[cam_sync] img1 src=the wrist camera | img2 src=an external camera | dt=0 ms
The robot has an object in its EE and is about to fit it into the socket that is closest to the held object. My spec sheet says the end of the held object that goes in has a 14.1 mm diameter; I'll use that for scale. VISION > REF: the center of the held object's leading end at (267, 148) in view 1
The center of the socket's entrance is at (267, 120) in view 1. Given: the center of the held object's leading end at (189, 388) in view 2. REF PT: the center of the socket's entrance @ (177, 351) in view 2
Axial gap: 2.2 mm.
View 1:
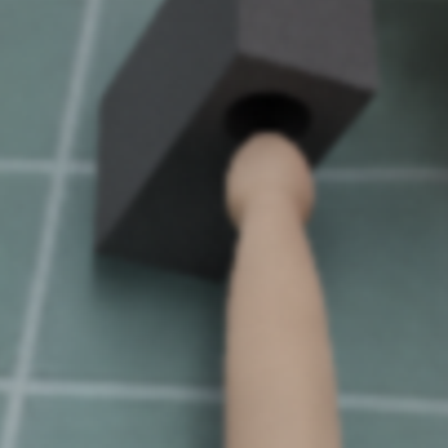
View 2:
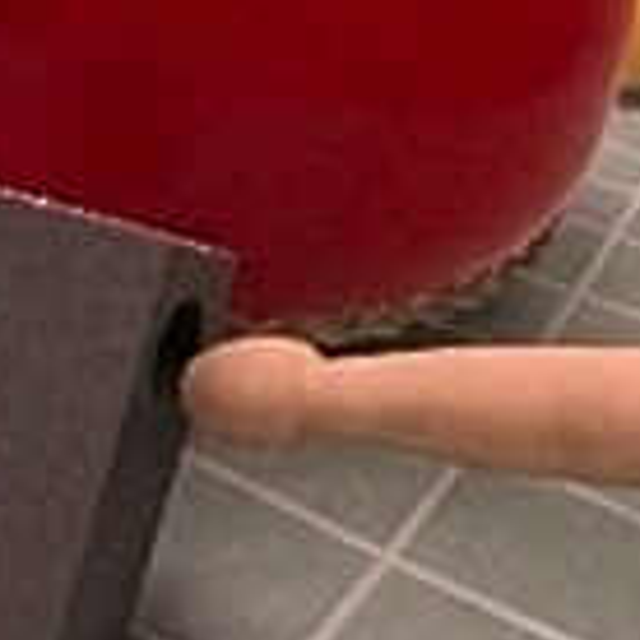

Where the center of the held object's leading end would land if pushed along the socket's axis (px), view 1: (267, 138)
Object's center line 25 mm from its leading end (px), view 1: (272, 244)
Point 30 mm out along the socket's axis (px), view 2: (392, 424)
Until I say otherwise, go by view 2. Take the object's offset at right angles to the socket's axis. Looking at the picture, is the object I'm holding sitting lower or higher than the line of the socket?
lower
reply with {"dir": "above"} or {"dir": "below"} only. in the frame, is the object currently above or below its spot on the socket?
{"dir": "below"}
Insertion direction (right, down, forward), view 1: [-0.02, -0.76, 0.65]
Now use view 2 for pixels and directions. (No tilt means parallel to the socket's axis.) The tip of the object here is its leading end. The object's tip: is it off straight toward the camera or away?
Away, by 9°.
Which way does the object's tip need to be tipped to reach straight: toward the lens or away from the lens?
Toward the lens, by 9°.
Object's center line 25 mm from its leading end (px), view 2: (368, 400)
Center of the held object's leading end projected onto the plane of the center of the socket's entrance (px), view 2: (174, 383)
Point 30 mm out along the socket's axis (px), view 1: (272, 272)
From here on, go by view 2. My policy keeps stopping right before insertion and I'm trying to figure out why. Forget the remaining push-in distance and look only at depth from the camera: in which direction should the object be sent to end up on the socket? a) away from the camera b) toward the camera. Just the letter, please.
b
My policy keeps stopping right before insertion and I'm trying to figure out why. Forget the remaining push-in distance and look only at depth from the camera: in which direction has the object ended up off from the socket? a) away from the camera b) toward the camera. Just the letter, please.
a
